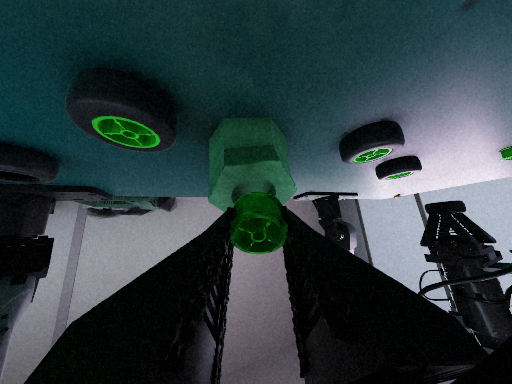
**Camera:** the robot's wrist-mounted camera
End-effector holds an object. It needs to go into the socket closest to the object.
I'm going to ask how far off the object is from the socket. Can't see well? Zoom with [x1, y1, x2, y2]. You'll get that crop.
[190, 150, 310, 270]
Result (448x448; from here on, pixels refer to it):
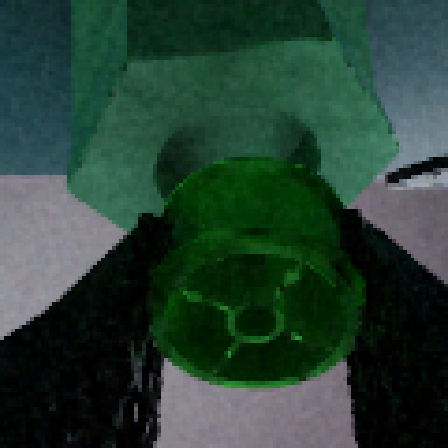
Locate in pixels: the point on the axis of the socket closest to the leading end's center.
(252, 248)
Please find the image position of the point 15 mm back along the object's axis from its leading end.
(255, 291)
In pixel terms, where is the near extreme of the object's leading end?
(242, 151)
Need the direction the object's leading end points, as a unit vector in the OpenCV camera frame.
[0.00, -0.51, 0.86]
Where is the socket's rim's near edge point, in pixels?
(226, 109)
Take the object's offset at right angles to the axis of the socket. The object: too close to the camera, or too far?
Too close
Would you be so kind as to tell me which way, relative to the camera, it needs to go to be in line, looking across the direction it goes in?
Away from the camera
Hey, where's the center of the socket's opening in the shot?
(238, 171)
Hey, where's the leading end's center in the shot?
(254, 232)
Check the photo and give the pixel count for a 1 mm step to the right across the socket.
4.7
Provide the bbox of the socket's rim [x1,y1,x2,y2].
[153, 107, 320, 223]
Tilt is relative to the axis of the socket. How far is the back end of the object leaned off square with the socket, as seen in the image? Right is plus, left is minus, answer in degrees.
-6°
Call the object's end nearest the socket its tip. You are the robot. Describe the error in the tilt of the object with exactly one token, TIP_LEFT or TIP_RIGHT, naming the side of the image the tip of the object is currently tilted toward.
TIP_RIGHT
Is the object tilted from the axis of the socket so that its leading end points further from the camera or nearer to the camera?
Further
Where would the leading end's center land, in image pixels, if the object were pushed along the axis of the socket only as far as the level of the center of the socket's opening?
(239, 154)
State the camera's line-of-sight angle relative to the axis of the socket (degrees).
48
